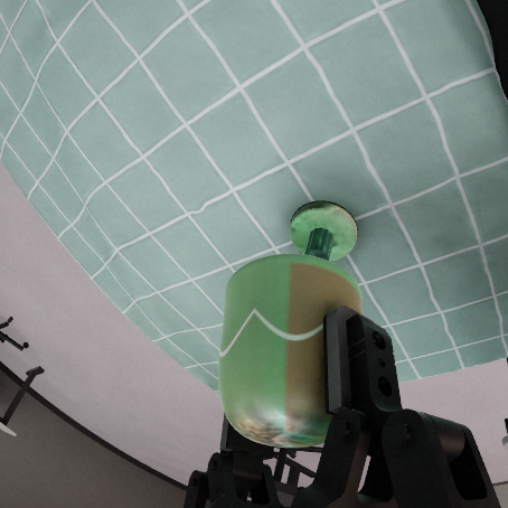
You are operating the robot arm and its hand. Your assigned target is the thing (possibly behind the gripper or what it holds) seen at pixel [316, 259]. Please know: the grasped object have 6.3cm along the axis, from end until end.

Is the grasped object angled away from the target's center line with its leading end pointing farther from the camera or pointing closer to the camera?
Closer

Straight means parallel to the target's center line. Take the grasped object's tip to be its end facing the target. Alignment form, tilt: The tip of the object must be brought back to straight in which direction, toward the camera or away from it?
The tip must be brought back 3° away from the camera.

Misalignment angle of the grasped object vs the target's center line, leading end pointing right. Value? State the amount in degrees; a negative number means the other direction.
-10

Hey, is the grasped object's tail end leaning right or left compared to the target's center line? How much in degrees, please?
10° right

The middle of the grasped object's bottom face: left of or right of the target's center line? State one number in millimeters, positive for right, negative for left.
-5.7

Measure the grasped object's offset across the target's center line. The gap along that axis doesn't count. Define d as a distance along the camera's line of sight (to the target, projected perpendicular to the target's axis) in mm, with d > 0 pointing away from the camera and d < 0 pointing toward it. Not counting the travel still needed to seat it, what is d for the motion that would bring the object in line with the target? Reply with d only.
3.2

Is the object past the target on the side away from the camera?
No

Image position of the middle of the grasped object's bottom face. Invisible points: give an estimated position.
(293,301)

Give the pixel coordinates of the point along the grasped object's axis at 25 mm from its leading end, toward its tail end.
(291,350)

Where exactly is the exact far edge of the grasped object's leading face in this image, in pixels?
(284,337)

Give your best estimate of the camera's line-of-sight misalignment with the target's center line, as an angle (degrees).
41

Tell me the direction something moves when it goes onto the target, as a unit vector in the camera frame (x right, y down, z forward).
[0.16, -0.61, 0.78]

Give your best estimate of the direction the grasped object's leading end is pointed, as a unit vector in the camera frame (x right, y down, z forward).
[-0.01, -0.68, 0.73]

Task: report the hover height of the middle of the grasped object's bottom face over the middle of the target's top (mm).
34.8

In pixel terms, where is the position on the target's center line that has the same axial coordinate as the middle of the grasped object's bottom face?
(304,309)

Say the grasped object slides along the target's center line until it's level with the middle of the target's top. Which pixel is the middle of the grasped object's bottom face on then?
(306,252)
